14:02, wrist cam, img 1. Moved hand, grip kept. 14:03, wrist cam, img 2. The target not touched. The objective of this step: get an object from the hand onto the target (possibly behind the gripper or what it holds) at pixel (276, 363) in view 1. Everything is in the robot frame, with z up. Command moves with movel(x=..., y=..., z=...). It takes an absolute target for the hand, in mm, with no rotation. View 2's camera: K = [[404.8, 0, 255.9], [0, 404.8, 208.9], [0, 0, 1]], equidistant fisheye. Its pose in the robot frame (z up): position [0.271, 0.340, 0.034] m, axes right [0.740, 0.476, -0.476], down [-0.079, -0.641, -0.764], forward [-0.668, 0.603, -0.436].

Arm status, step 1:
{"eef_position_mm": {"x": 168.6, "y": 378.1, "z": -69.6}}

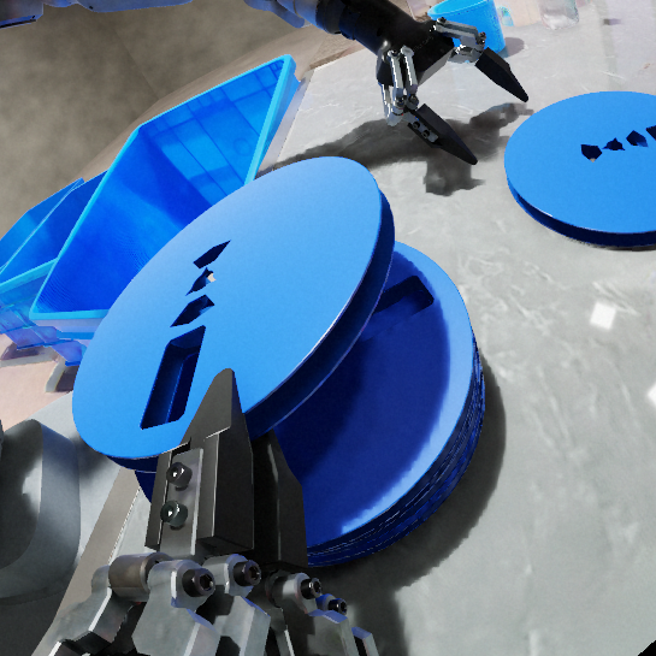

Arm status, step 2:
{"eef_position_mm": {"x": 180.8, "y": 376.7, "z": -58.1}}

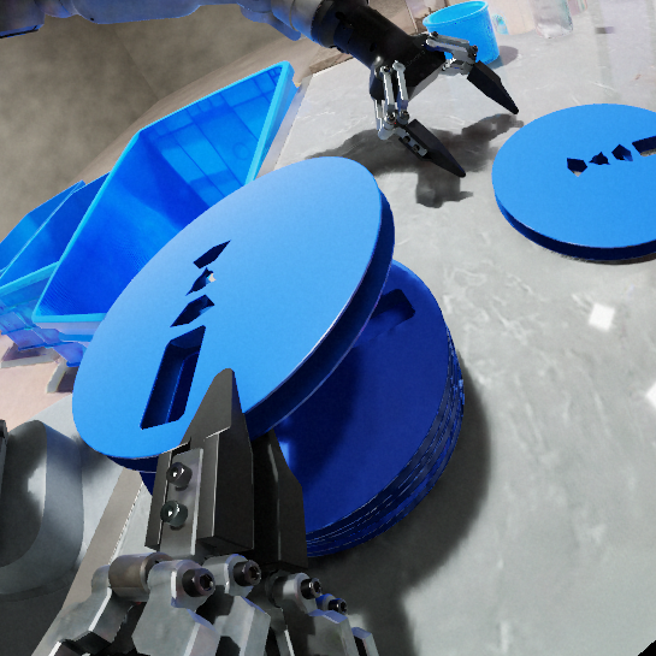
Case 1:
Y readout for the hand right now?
376.7 mm

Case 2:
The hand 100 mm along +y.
movel(x=180.8, y=476.7, z=-58.1)

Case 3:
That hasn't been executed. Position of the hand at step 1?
{"x": 168.6, "y": 378.1, "z": -69.6}
